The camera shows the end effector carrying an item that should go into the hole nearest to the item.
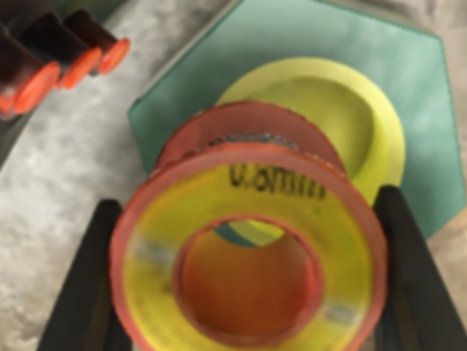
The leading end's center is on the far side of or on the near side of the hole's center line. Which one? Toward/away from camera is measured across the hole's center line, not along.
Near side

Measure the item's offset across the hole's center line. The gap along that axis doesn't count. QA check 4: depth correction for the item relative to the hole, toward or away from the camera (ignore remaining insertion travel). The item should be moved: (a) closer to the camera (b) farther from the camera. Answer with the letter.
b

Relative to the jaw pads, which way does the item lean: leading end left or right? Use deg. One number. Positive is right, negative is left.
+1

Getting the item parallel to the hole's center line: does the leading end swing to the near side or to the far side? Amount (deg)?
6 degrees to the near side

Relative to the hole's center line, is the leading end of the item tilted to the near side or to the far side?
Far side
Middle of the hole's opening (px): [304, 162]
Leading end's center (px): [249, 201]
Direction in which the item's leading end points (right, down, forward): [-0.02, -0.20, 0.98]
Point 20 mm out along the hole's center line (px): [308, 191]
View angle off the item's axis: 18 degrees
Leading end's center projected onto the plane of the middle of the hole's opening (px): [253, 157]
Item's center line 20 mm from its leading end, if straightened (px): [246, 241]
